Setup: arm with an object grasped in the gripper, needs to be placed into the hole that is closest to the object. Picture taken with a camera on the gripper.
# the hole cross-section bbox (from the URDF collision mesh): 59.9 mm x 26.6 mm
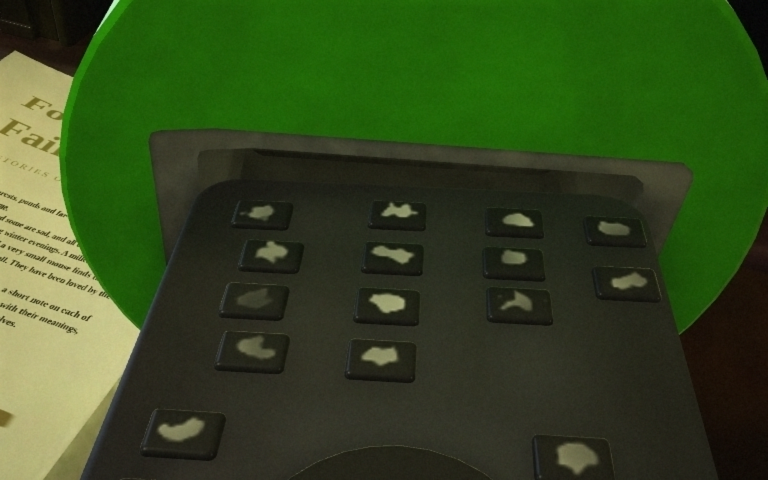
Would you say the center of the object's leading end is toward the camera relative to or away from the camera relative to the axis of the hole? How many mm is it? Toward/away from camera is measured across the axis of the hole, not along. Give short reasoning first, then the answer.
Leading end at (416, 246), hole at (414, 235)
Gap along the axis ≈ 2.5 mm
Pushed straight in, it lands at (416, 233)
Its miss has a component of 1.2 px toward the camera
Scale that way ≈ 5.18 px/mm
Offset = 1.2 / 5.18 = 0.2 mm
So: toward, 0.2 mm
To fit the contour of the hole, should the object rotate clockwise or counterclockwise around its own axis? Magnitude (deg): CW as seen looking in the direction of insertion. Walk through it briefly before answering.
Across its leading end, its midline runs from (228, 236) to (610, 255)
Matched to the hole, that would run from (226, 224) to (606, 267)
So it's rolled about 5° counterclockwise
So: clockwise, 5°
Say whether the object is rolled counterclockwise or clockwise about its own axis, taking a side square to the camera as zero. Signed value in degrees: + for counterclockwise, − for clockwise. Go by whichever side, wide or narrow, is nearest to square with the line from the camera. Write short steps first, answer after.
Across its leading end, its midline runs from (228, 236) to (610, 255)
Square to the camera, that would run from (227, 233) to (609, 258)
So it's rolled about 1° counterclockwise
So: 1
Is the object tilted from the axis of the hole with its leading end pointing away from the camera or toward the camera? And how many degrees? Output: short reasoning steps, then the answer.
If it were straight, the object would be seen about 43° from end-on
It's seen about 42° from end-on
Its rear end leans 43 - 42 = 1° toward the camera, so its leading end points away from the camera
So: away, 1°
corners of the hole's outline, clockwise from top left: (195, 144), (649, 176), (595, 310), (209, 286)
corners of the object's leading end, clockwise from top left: (216, 172), (627, 191), (595, 311), (237, 292)
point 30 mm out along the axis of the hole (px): (421, 411)
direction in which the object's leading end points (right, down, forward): [0.07, -0.66, 0.74]
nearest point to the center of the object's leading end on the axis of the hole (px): (415, 247)
